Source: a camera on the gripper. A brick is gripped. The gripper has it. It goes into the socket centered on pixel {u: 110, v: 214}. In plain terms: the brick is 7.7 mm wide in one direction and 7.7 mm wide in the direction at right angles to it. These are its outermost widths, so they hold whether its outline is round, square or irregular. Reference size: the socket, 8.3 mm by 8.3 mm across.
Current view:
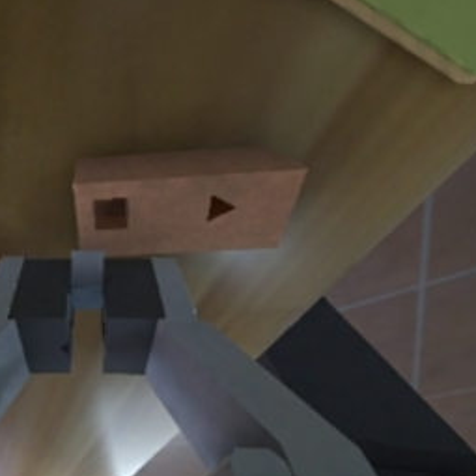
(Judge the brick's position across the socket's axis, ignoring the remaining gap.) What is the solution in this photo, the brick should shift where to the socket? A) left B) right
B
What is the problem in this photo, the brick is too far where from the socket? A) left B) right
A
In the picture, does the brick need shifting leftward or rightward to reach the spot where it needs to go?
It needs shifting rightward.
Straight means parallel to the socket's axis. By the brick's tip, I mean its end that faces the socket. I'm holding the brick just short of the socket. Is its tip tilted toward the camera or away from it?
Toward the camera.
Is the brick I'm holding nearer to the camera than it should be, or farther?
It's farther than it should be.
